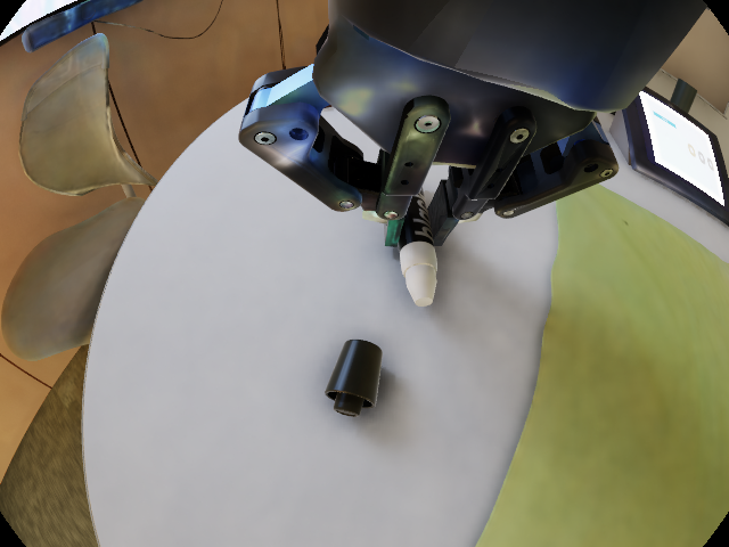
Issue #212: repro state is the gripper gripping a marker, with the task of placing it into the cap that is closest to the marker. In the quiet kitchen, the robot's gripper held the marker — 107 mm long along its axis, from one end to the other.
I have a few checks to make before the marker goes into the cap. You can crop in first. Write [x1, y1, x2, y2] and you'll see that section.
[300, 240, 530, 470]
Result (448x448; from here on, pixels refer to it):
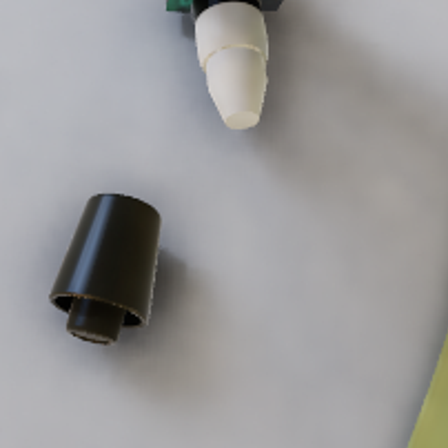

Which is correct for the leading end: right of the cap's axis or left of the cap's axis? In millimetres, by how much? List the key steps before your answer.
Leading end at (242, 120), cap at (124, 211)
Gap along the axis ≈ 28.0 mm
Pushed straight in, it lands at (225, 230)
Its miss has a component of 103.8 px right
Scale that way ≈ 4.82 px/mm
Offset = 103.8 / 4.82 = 21.5 mm
Answer: Right, 21.5 mm

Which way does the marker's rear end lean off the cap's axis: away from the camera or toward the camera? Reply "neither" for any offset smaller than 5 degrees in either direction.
neither

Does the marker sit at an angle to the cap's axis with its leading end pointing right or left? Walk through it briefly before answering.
Leading end at (242, 120)
30 mm back along its center line: (228, 20)
If it were straight, that would be at (253, 27)
The difference has a component of 25.8 px left
At about 3.78 px/mm, that's 25.8 / 3.78 = 6.8 mm
Its rear end leans asin(6.8 / 30) = 13° that way, so its leading end points right
Answer: Right
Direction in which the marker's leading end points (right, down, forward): [0.00, 0.81, -0.58]
